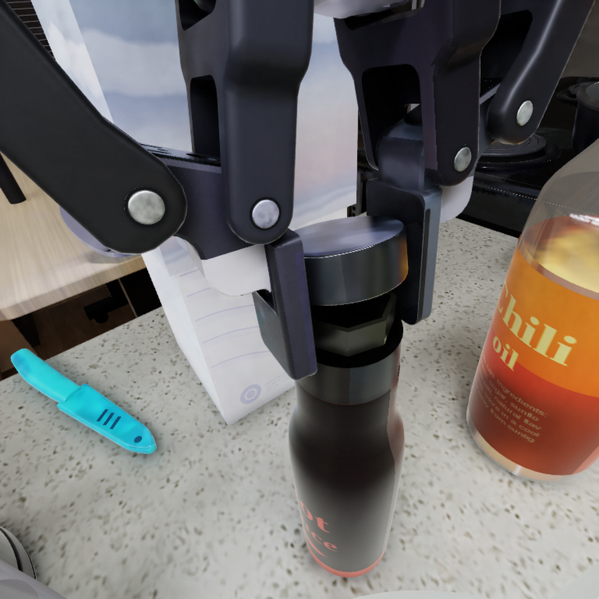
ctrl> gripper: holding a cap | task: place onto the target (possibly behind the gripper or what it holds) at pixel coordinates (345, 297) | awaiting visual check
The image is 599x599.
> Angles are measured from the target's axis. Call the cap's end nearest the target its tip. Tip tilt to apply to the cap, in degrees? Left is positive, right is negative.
+7.5°
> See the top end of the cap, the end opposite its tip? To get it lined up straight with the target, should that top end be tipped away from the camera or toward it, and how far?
Toward the camera, 13.3 degrees.
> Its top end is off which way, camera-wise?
Away from the camera.
